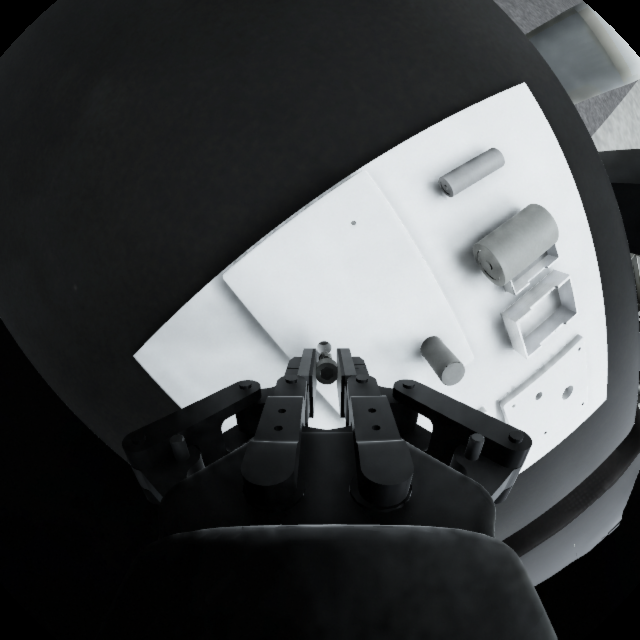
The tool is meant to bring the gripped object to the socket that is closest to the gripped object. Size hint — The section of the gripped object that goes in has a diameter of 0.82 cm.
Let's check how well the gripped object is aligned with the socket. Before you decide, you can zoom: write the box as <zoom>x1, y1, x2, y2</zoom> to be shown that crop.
<zoom>270, 300, 370, 400</zoom>
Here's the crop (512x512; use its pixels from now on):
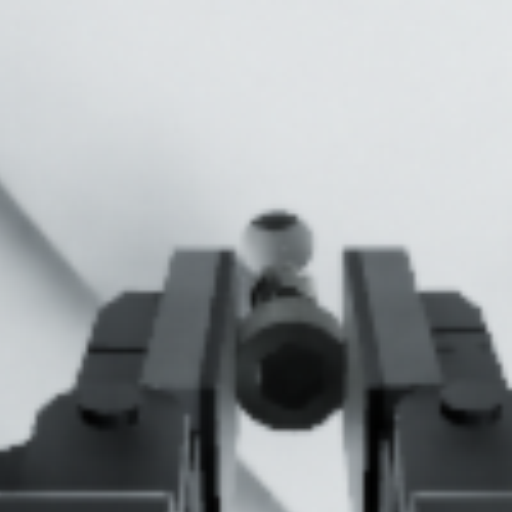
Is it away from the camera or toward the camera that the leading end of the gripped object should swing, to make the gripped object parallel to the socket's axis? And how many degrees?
Toward, 9°
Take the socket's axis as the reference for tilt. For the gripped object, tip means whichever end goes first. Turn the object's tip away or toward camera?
toward
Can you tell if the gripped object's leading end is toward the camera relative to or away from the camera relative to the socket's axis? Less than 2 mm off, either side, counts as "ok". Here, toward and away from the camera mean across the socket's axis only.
Away
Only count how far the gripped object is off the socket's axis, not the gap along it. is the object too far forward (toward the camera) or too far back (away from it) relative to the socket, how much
too far back, 4.6 mm
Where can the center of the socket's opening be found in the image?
[276, 245]
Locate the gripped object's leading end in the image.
[283, 293]
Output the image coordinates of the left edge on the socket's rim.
[240, 248]
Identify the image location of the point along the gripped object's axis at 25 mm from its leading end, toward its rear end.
[290, 366]
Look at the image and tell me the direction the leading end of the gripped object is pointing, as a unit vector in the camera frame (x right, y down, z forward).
[-0.01, -0.18, 0.98]
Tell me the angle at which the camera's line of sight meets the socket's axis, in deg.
26°
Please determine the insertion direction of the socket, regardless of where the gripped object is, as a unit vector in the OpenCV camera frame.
[-0.02, -0.34, 0.94]
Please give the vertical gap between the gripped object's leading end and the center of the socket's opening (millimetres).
4.2 mm
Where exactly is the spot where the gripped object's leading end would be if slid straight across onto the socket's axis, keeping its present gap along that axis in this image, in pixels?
[277, 260]
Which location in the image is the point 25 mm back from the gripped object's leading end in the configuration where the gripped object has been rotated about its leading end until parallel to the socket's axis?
[291, 401]
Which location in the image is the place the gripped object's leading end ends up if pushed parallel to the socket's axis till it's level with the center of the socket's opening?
[282, 278]
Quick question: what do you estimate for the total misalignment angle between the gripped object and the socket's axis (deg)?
9°
